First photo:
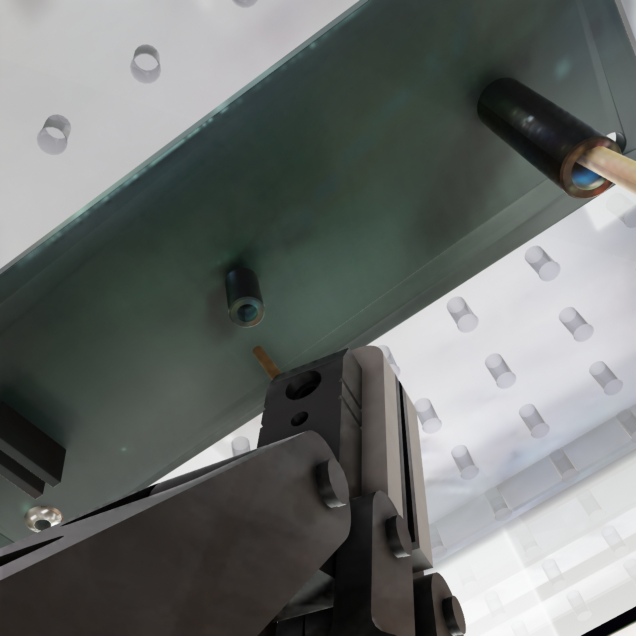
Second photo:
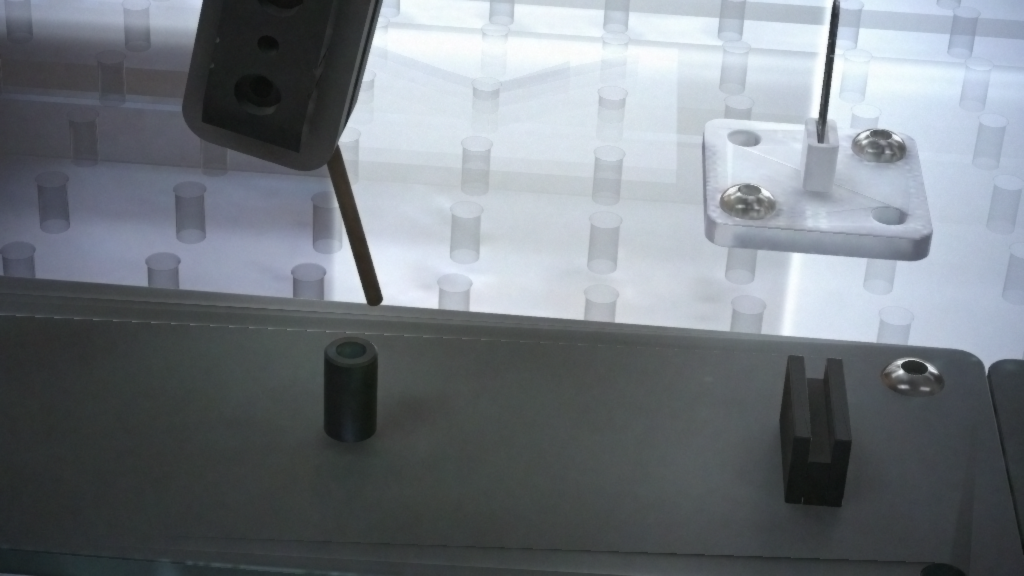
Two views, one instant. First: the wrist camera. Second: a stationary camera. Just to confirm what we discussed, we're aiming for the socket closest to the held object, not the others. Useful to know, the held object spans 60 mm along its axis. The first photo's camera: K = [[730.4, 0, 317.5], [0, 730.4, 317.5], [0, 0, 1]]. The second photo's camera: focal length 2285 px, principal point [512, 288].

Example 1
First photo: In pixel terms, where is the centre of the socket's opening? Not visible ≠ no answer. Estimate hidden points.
[247, 313]

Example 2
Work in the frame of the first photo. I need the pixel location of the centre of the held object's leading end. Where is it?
[257, 350]

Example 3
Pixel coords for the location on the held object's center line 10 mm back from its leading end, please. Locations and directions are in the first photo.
[271, 369]

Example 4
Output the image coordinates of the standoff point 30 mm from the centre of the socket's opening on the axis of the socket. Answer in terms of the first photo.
[261, 396]

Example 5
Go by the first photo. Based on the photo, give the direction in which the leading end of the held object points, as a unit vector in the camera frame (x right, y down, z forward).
[-0.36, -0.35, 0.86]

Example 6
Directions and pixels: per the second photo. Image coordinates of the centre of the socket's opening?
[351, 350]

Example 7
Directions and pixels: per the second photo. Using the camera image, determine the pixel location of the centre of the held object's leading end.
[375, 302]

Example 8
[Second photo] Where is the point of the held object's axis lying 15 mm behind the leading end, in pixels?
[350, 217]

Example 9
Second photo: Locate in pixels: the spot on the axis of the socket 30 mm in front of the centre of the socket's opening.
[353, 172]

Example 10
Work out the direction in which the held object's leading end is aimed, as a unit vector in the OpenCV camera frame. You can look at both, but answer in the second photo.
[0.21, 0.83, 0.53]

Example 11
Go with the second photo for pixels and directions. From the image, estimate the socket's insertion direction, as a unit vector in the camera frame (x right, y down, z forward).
[-0.05, 0.85, 0.53]

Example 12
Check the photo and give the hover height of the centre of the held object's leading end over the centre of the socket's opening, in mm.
4.2

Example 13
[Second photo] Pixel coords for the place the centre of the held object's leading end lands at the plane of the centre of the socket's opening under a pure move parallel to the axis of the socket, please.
[375, 325]

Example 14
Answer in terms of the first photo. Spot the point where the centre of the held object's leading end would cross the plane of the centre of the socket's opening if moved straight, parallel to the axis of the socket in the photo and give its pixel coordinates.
[255, 340]

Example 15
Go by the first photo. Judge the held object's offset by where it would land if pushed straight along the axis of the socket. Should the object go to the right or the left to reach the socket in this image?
The left

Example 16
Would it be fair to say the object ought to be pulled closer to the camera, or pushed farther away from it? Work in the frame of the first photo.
pulled

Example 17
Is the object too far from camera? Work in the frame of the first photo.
Yes

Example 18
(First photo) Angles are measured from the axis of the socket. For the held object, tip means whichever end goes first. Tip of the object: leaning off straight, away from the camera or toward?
Away

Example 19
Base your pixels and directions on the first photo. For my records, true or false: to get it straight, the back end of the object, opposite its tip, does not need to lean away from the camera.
False

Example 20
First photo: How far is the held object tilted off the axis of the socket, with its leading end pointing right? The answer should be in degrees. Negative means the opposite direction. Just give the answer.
-12

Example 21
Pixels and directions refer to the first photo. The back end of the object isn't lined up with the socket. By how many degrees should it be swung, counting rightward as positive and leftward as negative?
-12°
